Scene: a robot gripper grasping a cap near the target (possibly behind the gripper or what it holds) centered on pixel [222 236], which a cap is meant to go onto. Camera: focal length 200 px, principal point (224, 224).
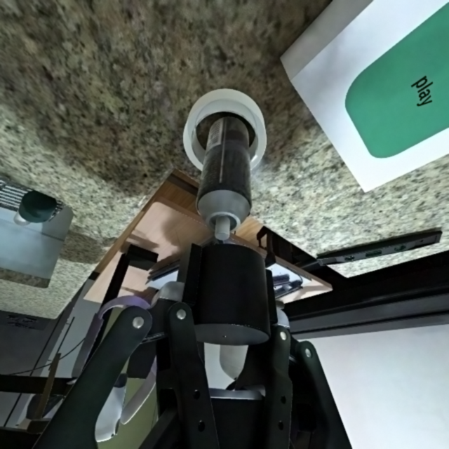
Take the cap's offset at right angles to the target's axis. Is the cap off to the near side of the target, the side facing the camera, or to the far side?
near
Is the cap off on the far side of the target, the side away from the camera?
No
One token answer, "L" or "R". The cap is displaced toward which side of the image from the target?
R
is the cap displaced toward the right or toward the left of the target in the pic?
toward the right
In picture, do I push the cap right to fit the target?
No
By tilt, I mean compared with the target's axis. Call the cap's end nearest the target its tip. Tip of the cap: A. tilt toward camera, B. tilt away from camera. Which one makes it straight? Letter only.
A
